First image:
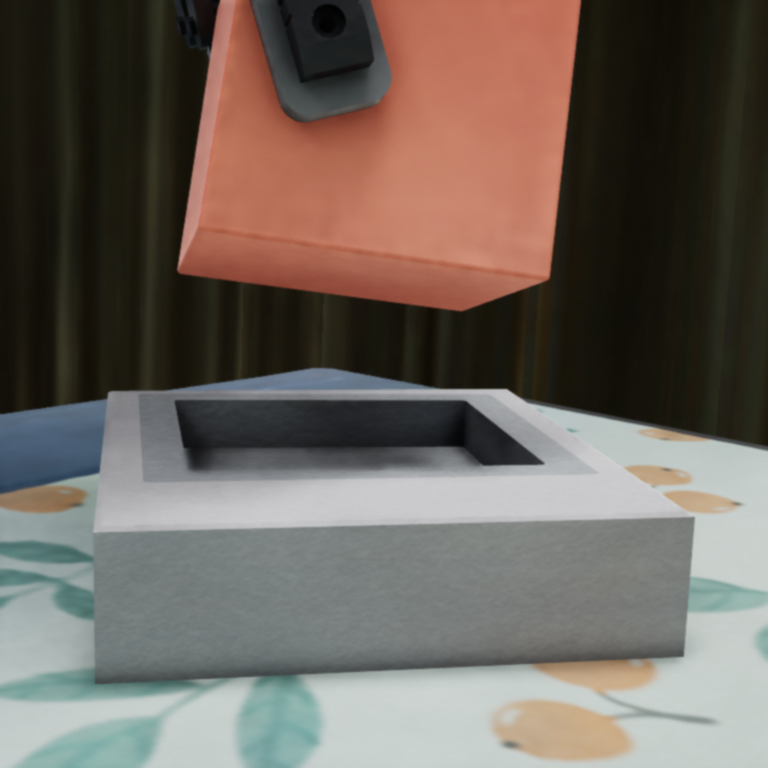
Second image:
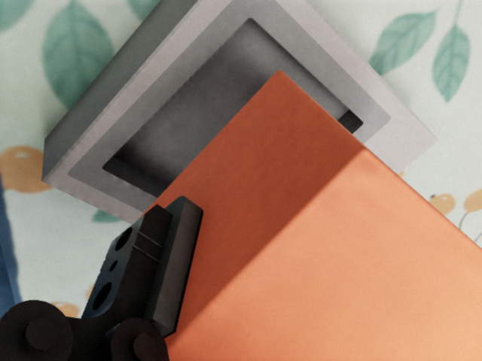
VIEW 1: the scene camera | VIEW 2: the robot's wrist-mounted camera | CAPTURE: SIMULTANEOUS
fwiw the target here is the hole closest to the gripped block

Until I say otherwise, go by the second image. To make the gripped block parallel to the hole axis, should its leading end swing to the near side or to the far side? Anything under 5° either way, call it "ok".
Near side

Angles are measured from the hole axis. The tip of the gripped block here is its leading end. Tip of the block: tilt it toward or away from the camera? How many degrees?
Toward, 15°

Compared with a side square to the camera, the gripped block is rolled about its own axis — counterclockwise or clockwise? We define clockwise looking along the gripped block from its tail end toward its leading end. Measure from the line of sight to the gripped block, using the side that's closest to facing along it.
Counterclockwise

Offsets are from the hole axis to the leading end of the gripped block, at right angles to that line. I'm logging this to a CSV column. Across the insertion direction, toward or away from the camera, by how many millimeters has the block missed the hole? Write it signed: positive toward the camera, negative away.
-3.6

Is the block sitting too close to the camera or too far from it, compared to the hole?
Too far

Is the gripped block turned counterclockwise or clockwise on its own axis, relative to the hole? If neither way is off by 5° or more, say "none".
none

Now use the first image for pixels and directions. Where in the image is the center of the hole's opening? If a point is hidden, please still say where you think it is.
(343, 429)

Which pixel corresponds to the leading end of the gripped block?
(346, 277)

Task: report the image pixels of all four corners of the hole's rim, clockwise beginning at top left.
(174, 400), (463, 398), (546, 464), (184, 470)

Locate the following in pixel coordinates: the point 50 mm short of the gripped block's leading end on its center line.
(371, 59)

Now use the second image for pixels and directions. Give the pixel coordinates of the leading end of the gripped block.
(271, 211)

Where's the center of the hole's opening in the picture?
(239, 144)

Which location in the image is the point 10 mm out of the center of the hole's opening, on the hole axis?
(245, 159)

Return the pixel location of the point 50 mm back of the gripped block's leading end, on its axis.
(318, 307)

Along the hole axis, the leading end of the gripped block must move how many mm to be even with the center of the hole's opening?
35.7 mm

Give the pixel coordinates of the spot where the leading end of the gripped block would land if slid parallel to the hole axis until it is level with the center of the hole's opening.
(244, 150)

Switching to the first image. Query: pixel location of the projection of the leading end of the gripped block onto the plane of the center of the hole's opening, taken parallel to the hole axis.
(342, 432)
